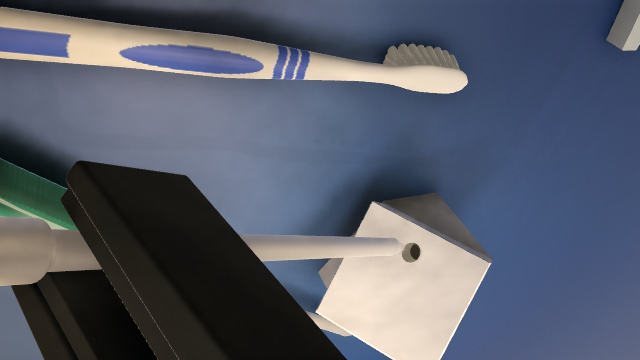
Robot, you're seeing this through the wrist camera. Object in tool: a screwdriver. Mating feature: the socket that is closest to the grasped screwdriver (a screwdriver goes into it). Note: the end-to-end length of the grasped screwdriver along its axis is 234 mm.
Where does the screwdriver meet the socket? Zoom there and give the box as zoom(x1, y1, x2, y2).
zoom(350, 210, 450, 310)
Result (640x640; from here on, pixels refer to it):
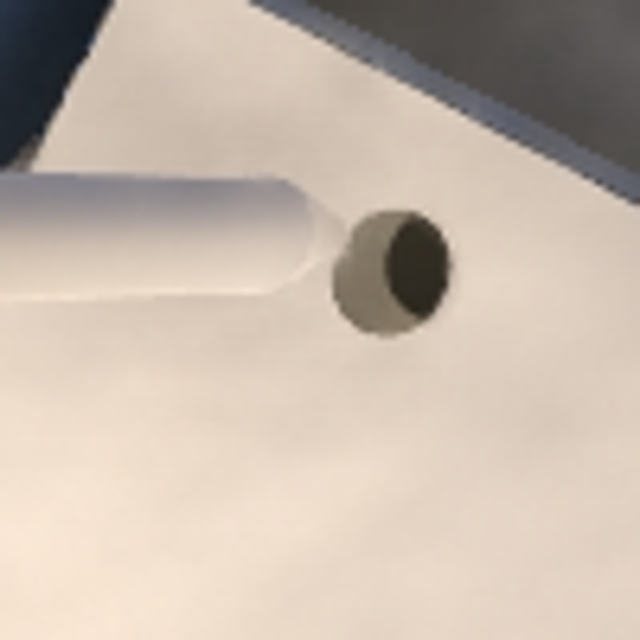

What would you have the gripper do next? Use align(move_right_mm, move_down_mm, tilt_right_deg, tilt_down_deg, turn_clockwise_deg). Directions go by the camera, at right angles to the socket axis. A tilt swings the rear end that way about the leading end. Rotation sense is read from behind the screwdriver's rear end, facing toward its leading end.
align(2.1, 2.3, 12, 1, 0)

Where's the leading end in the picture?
[332, 234]

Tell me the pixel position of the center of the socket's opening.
[390, 272]

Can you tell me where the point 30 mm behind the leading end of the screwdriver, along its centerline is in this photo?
[100, 233]

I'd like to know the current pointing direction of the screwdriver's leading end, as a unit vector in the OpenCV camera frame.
[0.50, 0.10, 0.86]

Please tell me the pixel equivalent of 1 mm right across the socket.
17.6

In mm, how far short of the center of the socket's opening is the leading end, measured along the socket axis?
Hard to tell from nearly end-on: roughly 0 to 12 mm. A look from the side would settle it.

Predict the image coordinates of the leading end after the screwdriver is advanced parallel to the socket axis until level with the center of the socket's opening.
[353, 231]

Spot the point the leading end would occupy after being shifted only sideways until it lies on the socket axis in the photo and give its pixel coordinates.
[371, 276]
